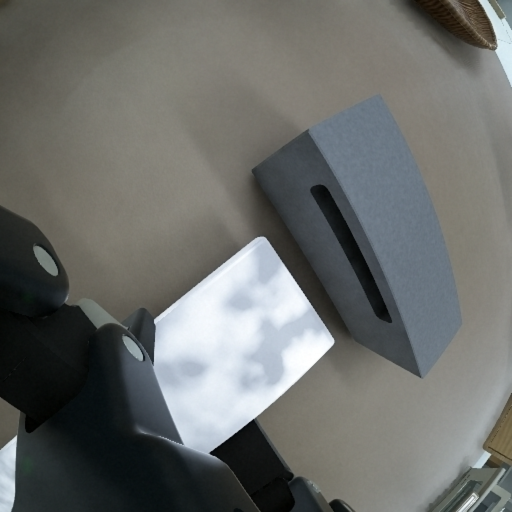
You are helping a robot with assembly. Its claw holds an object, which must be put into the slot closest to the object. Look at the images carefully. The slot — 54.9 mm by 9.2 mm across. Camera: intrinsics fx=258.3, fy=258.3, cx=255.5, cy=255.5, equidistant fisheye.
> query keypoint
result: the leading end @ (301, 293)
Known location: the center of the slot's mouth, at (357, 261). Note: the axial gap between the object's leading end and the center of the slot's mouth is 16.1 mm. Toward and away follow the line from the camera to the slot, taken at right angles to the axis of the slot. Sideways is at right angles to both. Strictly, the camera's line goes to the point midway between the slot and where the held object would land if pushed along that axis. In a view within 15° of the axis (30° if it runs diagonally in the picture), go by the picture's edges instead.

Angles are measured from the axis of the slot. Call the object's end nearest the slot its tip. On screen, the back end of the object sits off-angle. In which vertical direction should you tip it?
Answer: Up
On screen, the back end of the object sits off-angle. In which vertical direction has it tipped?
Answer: Down
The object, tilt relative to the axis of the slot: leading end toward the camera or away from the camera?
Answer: Away
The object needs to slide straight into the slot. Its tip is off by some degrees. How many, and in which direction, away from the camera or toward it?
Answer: 5 degrees, away from the camera.
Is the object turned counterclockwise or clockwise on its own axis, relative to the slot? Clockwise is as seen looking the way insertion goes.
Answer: Counterclockwise
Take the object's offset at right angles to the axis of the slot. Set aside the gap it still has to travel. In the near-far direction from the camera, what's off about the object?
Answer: It's too far from the camera.
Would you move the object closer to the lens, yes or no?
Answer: Yes
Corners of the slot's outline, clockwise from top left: (307, 187), (324, 182), (393, 324), (376, 317)
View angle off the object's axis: 71°
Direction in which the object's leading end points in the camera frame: [0.74, -0.61, 0.28]
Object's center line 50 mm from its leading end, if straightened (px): (192, 379)
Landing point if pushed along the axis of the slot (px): (332, 266)
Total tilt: 6°
